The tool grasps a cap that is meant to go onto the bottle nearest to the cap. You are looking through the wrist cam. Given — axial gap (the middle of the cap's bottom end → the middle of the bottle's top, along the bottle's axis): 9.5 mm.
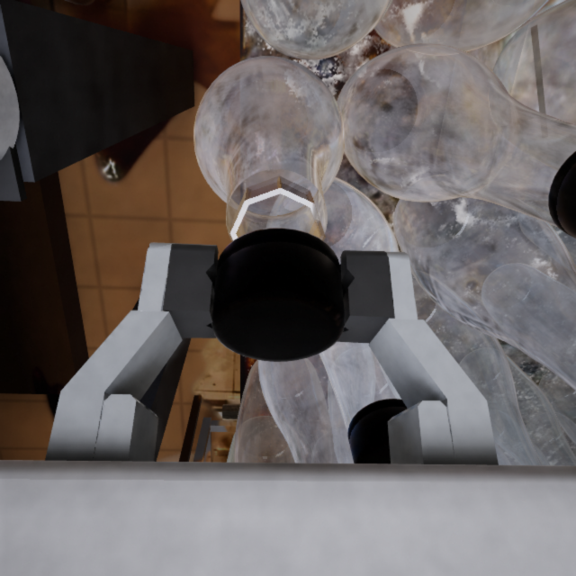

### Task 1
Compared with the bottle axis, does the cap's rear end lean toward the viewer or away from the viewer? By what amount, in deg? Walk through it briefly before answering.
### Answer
Leading end at (278, 271)
10 mm back along its center line: (278, 304)
If it were straight, that would be at (279, 289)
The difference has a component of 16.8 px away from the viewer
At about 3.88 px/mm, that's 16.8 / 3.88 = 4.3 mm
Its rear end leans asin(4.3 / 10) = 25° that way, so its leading end points toward the viewer
Final answer: 25° away

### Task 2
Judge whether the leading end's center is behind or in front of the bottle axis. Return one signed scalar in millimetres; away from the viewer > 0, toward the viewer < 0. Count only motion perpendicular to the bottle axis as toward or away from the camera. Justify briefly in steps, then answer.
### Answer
Leading end at (278, 271), bottle at (278, 235)
Gap along the axis ≈ 9.5 mm
Pushed straight on, it lands at (277, 256)
Its miss has a component of 21.6 px away from the viewer
Scale that way ≈ 3.58 px/mm
Offset = 21.6 / 3.58 = 6.0 mm
Final answer: 6.0

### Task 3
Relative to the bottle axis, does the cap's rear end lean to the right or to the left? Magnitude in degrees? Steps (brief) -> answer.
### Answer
Leading end at (278, 271)
10 mm back along its center line: (278, 304)
If it were straight, that would be at (279, 289)
The difference has a component of 2.1 px to the left
At about 4.37 px/mm, that's 2.1 / 4.37 = 0.5 mm
Its rear end leans asin(0.5 / 10) = 3° that way, so its leading end points to the right
Final answer: 3° left
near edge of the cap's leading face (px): (274, 227)
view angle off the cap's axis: 50°
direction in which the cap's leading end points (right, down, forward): [-0.01, -0.79, 0.62]
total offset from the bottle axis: 6.1 mm
